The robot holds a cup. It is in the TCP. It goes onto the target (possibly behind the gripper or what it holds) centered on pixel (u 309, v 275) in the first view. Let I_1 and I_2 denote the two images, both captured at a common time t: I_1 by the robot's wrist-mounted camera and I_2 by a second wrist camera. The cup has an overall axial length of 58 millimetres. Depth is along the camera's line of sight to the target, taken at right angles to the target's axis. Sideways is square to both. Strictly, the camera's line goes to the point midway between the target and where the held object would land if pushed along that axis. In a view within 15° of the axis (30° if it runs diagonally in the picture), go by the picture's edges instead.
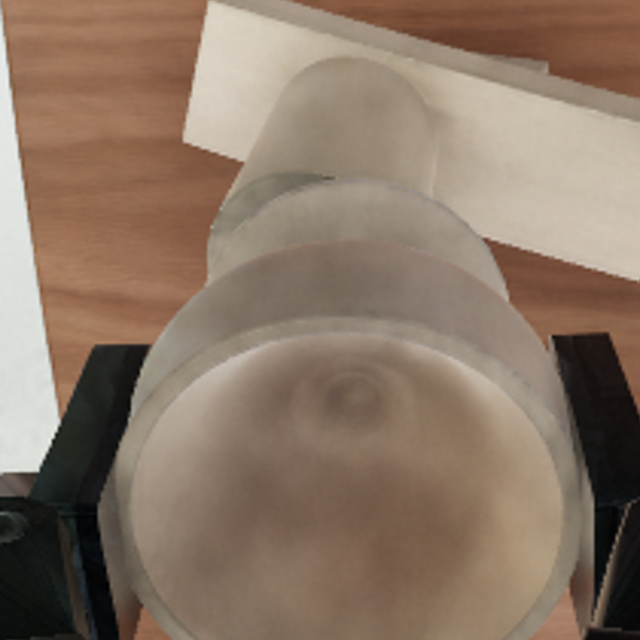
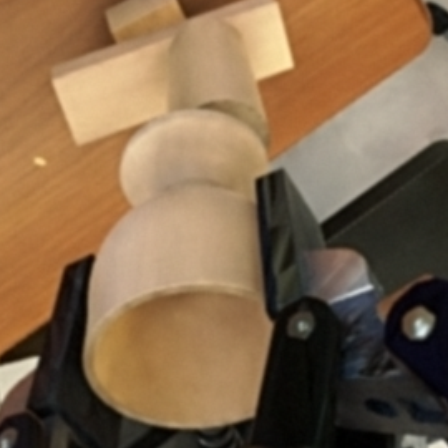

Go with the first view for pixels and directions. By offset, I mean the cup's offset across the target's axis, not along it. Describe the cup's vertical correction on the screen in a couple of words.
Move it up
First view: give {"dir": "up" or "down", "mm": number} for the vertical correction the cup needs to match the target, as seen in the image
{"dir": "up", "mm": 3.1}
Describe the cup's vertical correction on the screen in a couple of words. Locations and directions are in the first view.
Move it up
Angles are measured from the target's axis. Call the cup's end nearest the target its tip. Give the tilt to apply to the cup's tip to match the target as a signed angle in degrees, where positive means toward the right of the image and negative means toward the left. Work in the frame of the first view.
+15°
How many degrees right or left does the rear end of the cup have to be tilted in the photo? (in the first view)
15° left.
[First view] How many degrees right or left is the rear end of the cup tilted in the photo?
15° right.
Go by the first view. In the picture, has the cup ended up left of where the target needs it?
No
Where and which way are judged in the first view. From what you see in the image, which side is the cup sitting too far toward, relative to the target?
The right
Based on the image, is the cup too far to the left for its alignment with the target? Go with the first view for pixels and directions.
No
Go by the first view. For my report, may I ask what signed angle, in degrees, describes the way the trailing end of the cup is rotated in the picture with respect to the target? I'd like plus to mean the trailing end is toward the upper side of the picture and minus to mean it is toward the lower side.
+4°
